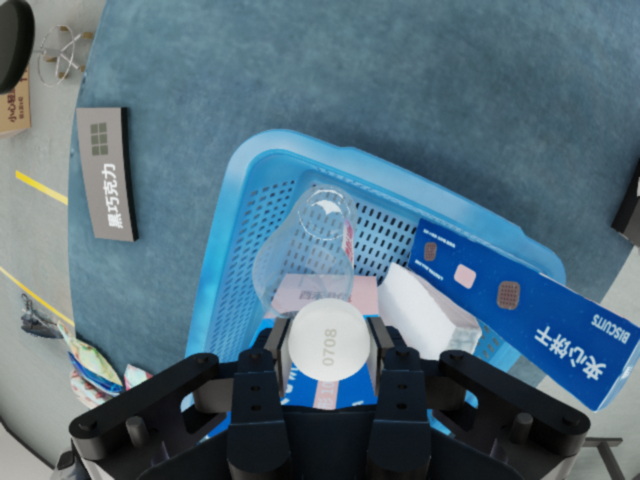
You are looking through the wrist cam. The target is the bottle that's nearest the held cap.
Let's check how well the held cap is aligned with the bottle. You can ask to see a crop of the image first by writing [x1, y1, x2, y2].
[200, 170, 460, 430]
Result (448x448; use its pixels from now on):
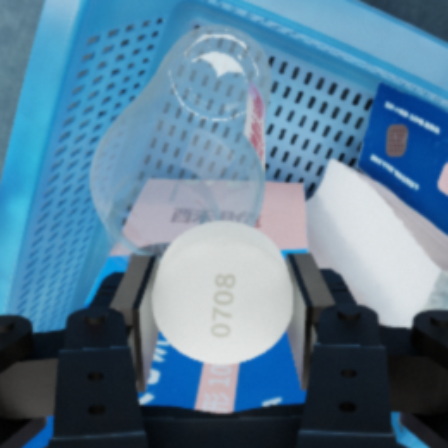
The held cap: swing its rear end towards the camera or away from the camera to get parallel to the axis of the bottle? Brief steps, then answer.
If it were straight, the held cap would be seen about 38° from end-on
It's seen about 23° from end-on
Its rear end leans 38 - 23 = 15° towards the camera, so its leading end points away from the camera
Answer: Away
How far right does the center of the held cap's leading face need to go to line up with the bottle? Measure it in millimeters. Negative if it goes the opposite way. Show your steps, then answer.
Leading end at (222, 280), bottle at (154, 243)
Gap along the axis ≈ 4.9 mm
Pushed straight on, it lands at (224, 270)
Its miss has a component of 75.1 px right
Scale that way ≈ 3.55 px/mm
Offset = 75.1 / 3.55 = 21.2 mm
Answer: -21.2
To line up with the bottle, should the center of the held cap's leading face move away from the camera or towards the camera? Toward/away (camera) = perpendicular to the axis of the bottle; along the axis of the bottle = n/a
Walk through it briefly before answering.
Leading end at (222, 280), bottle at (154, 243)
Gap along the axis ≈ 4.9 mm
Pushed straight on, it lands at (224, 270)
Its miss has a component of 6.7 px away from the camera
Scale that way ≈ 2.84 px/mm
Offset = 6.7 / 2.84 = 2.4 mm
Answer: Towards
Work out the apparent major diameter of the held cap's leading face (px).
129
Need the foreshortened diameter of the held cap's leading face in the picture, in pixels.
117
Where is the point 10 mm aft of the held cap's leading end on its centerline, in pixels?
(222, 295)
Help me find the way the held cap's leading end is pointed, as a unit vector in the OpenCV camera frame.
[0.02, -0.12, 0.99]
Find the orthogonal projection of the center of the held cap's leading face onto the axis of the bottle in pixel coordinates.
(150, 253)
